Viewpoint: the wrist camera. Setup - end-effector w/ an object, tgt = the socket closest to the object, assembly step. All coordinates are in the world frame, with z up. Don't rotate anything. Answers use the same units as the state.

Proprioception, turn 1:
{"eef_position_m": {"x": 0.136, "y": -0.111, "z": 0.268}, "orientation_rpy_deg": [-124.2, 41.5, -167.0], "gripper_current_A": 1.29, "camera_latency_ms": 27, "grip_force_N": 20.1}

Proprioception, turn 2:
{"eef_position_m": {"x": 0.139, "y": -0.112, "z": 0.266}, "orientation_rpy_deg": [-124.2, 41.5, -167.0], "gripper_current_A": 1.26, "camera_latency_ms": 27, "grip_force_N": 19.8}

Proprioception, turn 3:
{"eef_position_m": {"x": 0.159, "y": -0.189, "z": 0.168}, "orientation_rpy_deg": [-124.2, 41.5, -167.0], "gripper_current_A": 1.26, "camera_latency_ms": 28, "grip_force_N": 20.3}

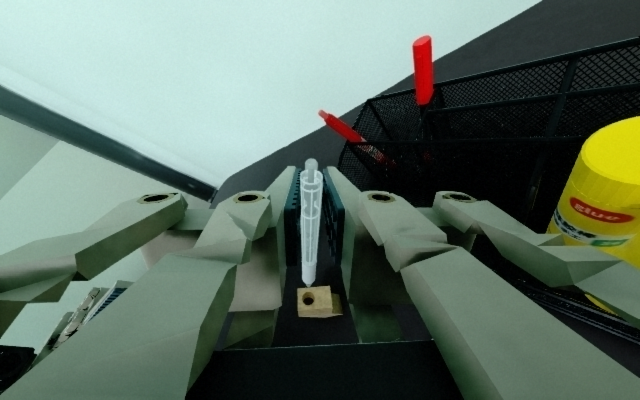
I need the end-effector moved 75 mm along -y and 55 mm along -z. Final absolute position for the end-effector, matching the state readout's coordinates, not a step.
{"x": 0.159, "y": -0.264, "z": 0.113}

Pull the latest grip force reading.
20.3 N
